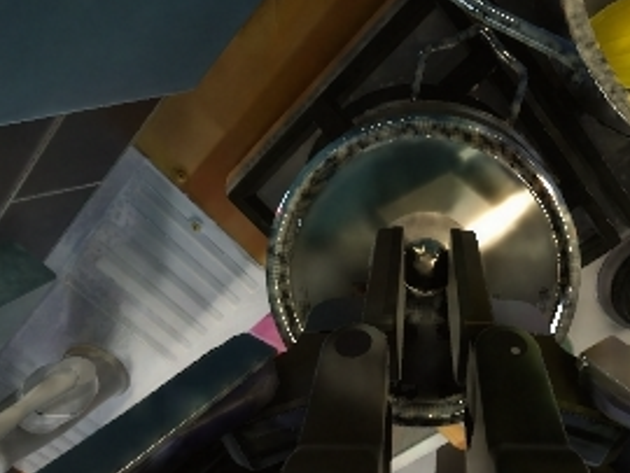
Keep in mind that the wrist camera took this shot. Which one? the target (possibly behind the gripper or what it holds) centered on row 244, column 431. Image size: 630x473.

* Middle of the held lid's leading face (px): (424, 268)
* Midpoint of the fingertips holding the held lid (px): (425, 261)
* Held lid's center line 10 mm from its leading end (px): (424, 267)
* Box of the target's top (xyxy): [302, 100, 567, 353]
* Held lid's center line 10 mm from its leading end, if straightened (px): (420, 281)
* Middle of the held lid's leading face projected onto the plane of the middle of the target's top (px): (431, 244)
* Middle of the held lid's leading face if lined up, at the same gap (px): (424, 269)
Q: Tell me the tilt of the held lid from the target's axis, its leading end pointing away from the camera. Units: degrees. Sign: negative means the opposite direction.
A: +27
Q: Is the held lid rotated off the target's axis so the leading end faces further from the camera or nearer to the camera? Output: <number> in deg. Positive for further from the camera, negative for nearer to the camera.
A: +27
